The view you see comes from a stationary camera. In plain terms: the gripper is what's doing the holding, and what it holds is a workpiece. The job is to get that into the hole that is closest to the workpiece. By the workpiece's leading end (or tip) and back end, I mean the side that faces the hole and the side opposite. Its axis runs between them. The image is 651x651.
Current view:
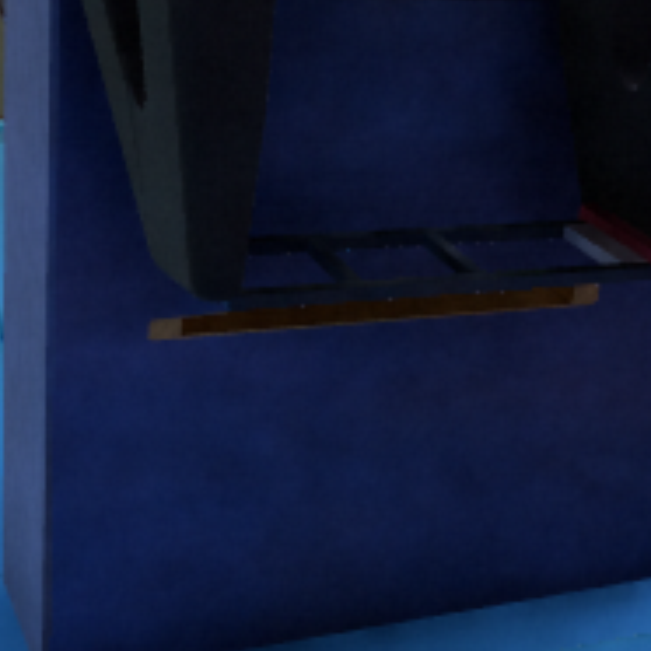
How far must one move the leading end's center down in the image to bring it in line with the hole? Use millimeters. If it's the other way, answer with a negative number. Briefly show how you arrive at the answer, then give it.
Leading end at (401, 223), hole at (389, 302)
Gap along the axis ≈ 10.7 mm
Pushed straight in, it lands at (358, 190)
Its miss has a component of 116.9 px up in the image
Scale that way ≈ 9.57 px/mm
Offset = 116.9 / 9.57 = 12.2 mm
Final answer: 12.2
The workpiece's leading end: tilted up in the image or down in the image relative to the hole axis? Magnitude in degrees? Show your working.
Leading end at (401, 223)
10 mm back along its center line: (445, 259)
If it were straight, that would be at (445, 258)
The difference has a component of 0.3 px down in the image
At about 10.89 px/mm, that's 0.3 / 10.89 = 0.0 mm
Its back end leans asin(0.0 / 10) = 0° that way
Final answer: 0°
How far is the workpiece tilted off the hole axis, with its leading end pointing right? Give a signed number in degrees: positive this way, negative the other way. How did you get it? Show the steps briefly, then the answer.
Leading end at (401, 223)
10 mm back along its center line: (445, 259)
If it were straight, that would be at (445, 258)
The difference has a component of 0.4 px left
At about 10.88 px/mm, that's 0.4 / 10.88 = 0.0 mm
Its back end leans asin(0.0 / 10) = 0° that way
Final answer: 0
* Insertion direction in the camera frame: [-0.46, -0.30, 0.83]
